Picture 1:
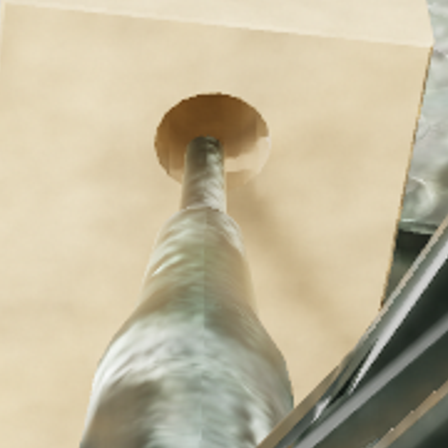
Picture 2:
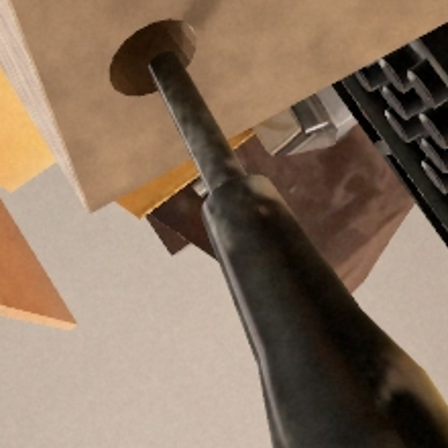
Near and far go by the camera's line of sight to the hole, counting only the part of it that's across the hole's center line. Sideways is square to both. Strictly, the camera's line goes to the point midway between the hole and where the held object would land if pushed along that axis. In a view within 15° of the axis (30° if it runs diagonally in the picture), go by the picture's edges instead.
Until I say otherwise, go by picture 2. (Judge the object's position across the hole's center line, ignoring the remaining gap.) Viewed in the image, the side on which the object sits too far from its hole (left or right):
Right
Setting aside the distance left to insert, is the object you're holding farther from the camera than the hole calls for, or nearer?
Farther
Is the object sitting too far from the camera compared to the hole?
Yes
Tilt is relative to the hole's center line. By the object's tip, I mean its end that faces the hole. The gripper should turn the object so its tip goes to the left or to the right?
So the tip goes to the left.
